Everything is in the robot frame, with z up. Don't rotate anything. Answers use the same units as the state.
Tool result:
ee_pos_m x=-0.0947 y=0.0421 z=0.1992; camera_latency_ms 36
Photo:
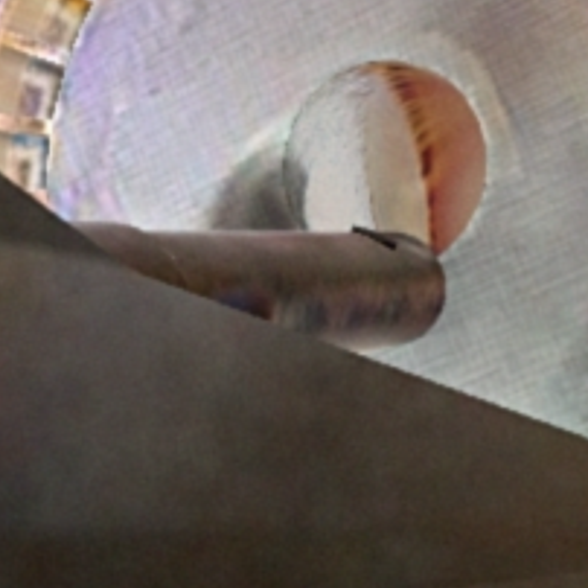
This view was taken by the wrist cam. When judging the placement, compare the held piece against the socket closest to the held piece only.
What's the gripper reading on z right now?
0.1992
